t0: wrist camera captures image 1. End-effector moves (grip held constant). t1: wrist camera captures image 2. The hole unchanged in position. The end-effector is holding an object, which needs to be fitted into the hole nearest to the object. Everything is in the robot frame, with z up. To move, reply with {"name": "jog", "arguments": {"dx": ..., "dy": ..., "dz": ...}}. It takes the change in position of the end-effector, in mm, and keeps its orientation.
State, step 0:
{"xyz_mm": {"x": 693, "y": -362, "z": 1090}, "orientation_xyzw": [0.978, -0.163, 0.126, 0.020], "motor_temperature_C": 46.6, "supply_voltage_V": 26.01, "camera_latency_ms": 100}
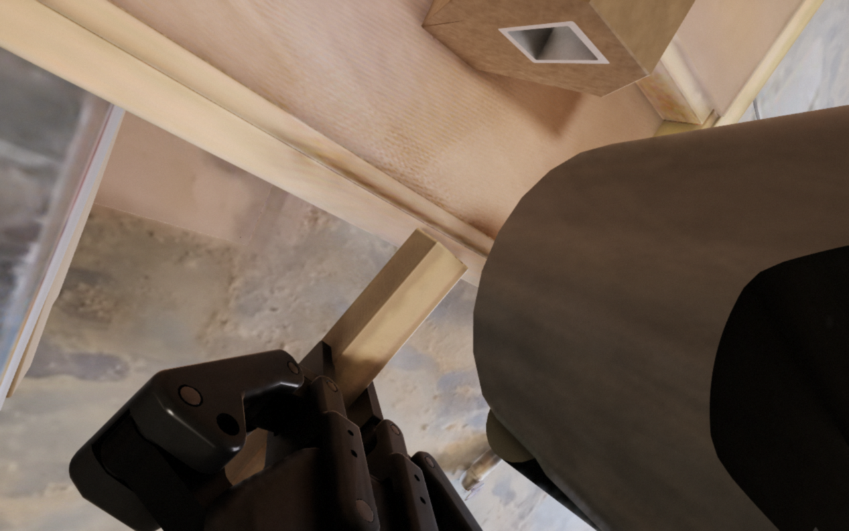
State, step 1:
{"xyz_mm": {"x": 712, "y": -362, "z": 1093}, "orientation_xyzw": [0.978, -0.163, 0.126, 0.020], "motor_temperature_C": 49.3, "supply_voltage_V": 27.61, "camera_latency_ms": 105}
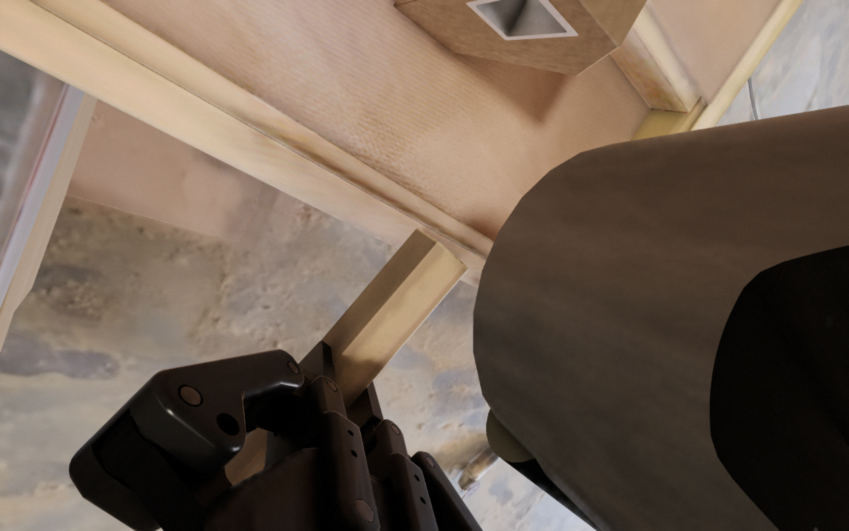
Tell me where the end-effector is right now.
{"x": 712, "y": -362, "z": 1093}
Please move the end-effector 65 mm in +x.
{"name": "jog", "arguments": {"dx": 65, "dy": 0, "dz": 0}}
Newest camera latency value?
105 ms
